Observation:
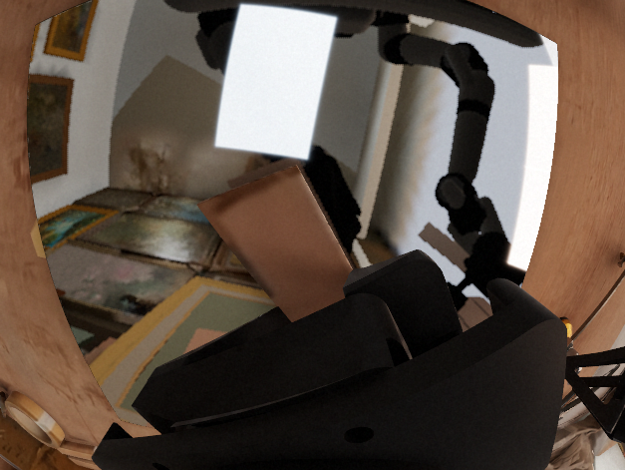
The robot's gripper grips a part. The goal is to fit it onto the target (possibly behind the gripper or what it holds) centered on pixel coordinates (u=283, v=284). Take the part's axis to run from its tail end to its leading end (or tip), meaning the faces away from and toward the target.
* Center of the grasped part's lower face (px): [312, 287]
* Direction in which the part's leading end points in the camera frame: [-0.09, -0.43, 0.90]
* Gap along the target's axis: 22 mm
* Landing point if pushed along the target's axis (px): [309, 267]
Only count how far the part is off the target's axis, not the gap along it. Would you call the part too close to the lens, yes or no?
Yes
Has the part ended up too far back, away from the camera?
No
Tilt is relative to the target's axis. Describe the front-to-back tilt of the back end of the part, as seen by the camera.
Leaning away from the camera
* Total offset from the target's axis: 18 mm
